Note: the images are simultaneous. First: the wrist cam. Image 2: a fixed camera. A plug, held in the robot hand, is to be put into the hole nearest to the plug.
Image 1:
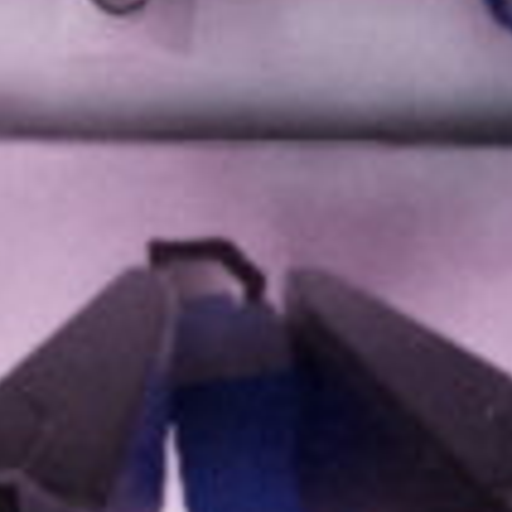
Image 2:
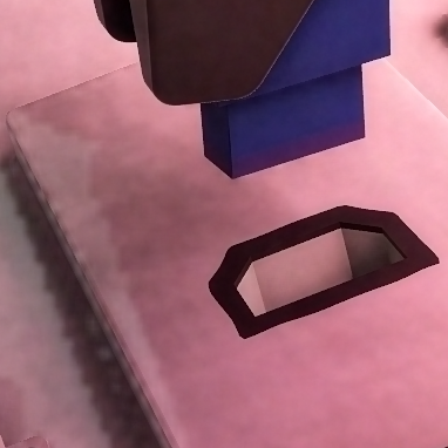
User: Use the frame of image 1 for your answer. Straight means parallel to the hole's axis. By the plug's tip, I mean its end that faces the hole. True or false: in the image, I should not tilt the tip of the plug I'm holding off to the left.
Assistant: True
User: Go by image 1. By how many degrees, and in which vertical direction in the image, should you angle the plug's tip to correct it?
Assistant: 11° down
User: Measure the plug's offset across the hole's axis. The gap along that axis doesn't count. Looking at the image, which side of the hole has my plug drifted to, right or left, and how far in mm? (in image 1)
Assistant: Right, 2 mm
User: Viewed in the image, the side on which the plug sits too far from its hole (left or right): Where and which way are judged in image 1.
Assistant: Right
